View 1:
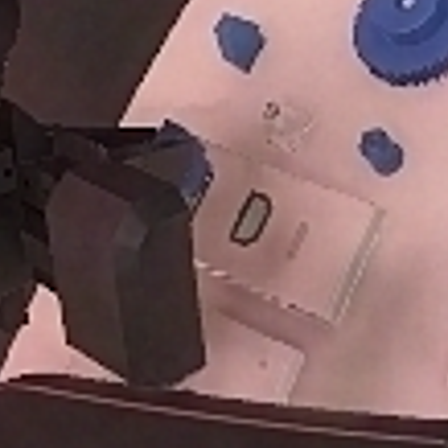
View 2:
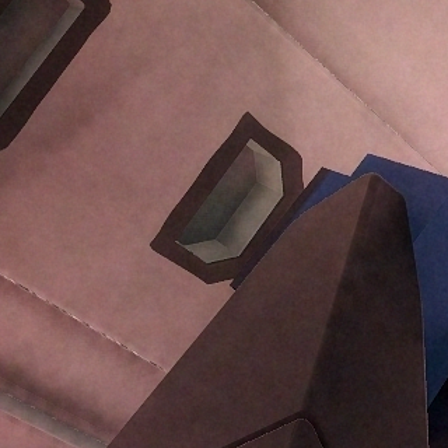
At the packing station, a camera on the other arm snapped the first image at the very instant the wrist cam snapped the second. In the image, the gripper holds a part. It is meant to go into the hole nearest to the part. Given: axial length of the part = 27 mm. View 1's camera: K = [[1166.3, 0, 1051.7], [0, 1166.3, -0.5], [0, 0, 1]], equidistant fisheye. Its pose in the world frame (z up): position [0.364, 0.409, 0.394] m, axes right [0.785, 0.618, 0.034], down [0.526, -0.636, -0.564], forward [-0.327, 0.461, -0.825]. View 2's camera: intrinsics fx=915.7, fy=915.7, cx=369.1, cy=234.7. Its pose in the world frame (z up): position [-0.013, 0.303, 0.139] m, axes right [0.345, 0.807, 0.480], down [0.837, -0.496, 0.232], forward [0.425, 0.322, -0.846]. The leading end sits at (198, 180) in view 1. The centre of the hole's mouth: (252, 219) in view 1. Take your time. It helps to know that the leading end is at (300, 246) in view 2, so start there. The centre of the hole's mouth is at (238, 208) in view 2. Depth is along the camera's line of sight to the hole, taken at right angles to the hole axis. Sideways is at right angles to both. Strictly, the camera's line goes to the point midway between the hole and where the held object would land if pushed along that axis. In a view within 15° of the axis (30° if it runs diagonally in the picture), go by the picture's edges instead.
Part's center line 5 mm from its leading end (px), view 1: (191, 174)
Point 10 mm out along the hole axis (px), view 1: (239, 208)
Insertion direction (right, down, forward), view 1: [-0.03, 0.56, 0.82]
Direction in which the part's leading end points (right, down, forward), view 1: [-0.03, 0.58, 0.81]
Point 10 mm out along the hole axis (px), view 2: (265, 223)
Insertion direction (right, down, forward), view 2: [-0.48, -0.23, 0.85]
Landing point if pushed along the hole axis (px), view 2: (204, 189)
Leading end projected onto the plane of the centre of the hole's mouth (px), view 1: (241, 217)
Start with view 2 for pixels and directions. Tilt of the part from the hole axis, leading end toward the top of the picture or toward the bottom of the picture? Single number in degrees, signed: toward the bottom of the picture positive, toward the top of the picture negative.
1
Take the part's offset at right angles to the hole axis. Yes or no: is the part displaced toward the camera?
Yes
